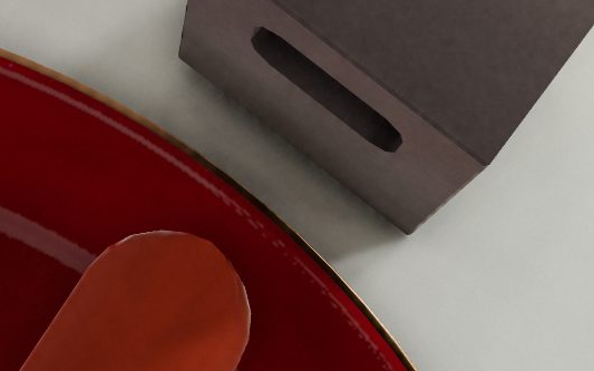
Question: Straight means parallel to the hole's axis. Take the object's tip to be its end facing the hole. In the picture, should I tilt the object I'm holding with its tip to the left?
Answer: No

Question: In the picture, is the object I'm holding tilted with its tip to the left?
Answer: Yes

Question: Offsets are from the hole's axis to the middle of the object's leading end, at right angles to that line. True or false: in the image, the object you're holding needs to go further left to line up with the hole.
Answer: True

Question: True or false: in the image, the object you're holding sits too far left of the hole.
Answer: False

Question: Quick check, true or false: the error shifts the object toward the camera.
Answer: False

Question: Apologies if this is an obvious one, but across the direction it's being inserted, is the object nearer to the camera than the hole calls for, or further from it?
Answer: further
